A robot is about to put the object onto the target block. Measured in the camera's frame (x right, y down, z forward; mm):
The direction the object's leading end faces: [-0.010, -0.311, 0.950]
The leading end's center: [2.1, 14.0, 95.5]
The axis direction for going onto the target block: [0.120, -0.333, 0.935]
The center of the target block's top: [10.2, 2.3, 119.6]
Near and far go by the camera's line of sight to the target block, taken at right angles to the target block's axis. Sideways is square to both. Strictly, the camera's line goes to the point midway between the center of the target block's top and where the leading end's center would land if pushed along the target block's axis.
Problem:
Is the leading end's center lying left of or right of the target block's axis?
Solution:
Left
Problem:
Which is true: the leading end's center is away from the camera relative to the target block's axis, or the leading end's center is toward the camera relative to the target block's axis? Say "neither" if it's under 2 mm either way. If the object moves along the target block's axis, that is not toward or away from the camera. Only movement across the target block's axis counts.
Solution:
Away
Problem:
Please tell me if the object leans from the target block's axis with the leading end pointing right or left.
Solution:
Left
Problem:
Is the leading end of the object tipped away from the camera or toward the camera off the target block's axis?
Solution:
Away
